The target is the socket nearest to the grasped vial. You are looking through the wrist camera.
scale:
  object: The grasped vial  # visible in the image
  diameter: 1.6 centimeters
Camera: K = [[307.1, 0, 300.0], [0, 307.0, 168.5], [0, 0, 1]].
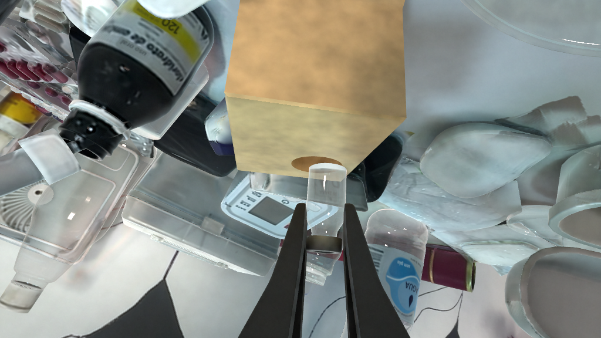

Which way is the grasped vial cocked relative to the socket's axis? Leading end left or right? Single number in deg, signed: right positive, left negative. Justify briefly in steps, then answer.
Leading end at (327, 169)
30 mm back along its center line: (323, 240)
If it were straight, that would be at (324, 241)
The difference has a component of 0.6 px left
At about 2.52 px/mm, that's 0.6 / 2.52 = 0.2 mm
Its back end leans asin(0.2 / 30) = 0° that way
Answer: 0
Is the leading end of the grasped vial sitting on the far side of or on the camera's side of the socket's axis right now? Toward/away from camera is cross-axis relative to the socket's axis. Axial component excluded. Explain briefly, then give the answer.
Leading end at (327, 169), socket at (316, 165)
Gap along the axis ≈ 0.5 mm
Pushed straight in, it lands at (327, 168)
Its miss has a component of 2.6 px away from the camera
Scale that way ≈ 0.75 px/mm
Offset = 2.6 / 0.75 = 3.5 mm
Answer: Far side
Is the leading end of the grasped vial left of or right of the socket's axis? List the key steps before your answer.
Leading end at (327, 169), socket at (316, 165)
Gap along the axis ≈ 0.5 mm
Pushed straight in, it lands at (327, 168)
Its miss has a component of 11.3 px right
Scale that way ≈ 2.36 px/mm
Offset = 11.3 / 2.36 = 4.8 mm
Answer: Right
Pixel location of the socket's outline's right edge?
(342, 166)
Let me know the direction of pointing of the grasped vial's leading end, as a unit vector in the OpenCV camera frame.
[0.08, -0.94, 0.34]
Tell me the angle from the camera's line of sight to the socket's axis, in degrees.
71
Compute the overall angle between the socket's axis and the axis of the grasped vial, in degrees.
2
